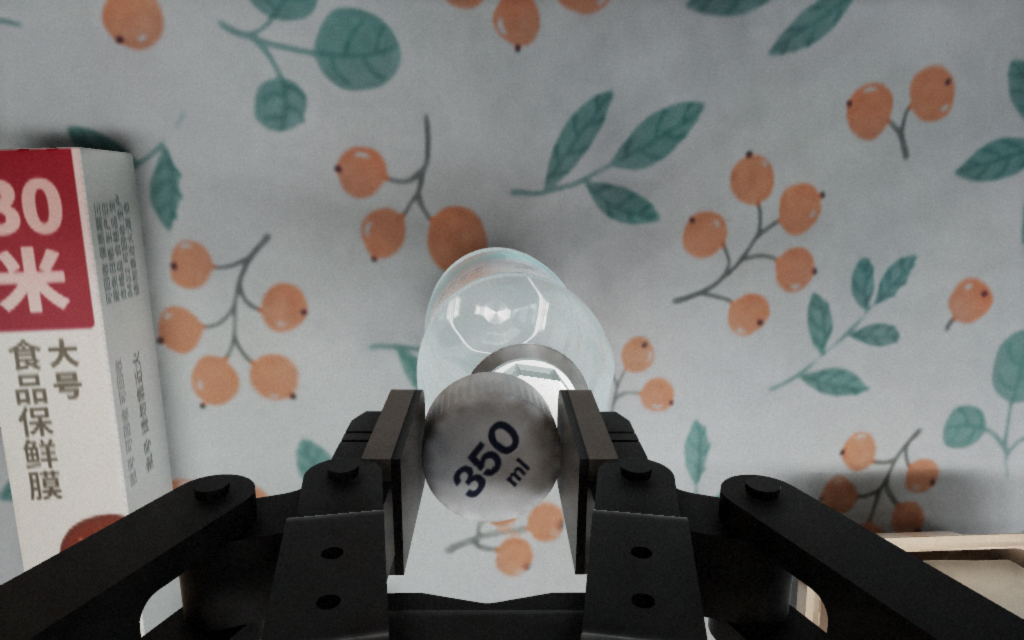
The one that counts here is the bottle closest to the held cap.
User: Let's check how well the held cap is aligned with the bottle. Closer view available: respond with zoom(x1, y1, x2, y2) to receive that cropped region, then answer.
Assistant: zoom(300, 210, 620, 530)
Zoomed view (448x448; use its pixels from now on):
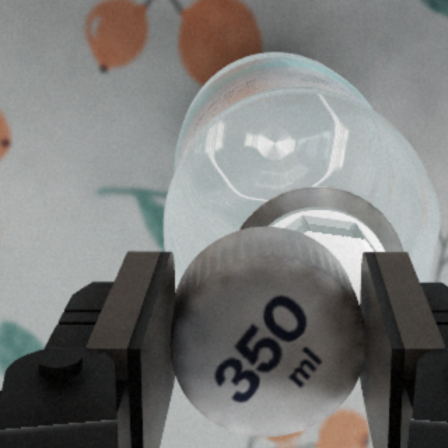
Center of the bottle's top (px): [324, 301]
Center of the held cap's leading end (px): [264, 312]
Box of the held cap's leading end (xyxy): [172, 226, 354, 395]
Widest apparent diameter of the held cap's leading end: 183 px
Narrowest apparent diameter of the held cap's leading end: 168 px
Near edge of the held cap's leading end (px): [246, 227]
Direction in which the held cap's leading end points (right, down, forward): [-0.09, -0.25, 0.96]
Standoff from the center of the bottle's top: 1.8 mm
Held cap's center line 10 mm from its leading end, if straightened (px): [267, 334]
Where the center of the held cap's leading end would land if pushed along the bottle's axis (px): [264, 309]
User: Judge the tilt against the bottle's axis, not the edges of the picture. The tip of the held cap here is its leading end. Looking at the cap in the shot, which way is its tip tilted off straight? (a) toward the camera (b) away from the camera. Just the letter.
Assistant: a
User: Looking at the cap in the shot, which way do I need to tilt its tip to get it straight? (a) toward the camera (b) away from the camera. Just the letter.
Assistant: b
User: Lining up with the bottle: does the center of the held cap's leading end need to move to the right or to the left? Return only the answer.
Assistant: Right
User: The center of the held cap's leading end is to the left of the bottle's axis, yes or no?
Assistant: Yes
